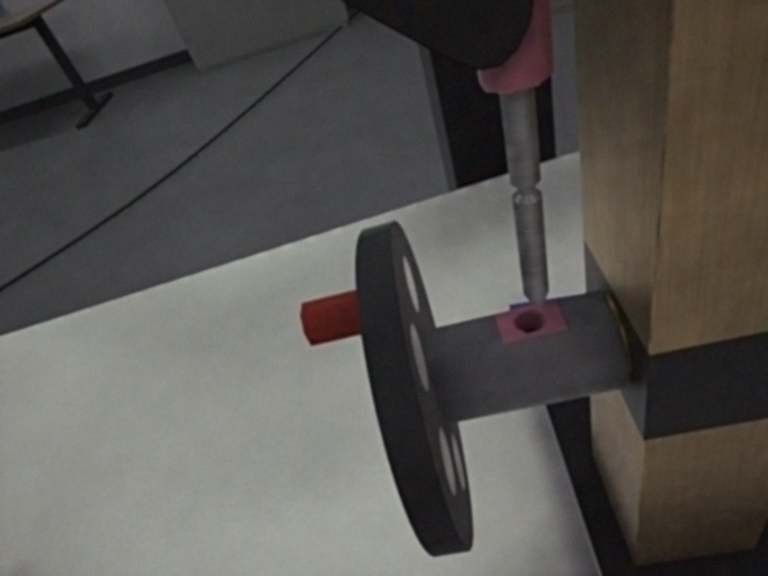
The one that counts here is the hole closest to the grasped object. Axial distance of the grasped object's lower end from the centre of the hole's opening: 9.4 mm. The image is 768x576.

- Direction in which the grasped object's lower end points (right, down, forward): [0.25, 0.73, 0.64]
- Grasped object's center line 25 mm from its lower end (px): [529, 217]

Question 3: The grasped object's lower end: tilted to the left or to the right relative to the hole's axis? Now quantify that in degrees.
Left, 1°

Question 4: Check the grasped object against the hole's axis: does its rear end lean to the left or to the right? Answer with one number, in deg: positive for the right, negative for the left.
+1
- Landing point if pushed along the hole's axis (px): [540, 327]
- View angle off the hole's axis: 44°
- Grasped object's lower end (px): [537, 301]

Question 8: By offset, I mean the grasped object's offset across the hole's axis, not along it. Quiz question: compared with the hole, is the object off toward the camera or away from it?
Toward it

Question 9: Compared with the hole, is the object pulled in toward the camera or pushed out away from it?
Pulled in
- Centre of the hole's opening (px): [529, 321]
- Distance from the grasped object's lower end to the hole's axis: 3.6 mm
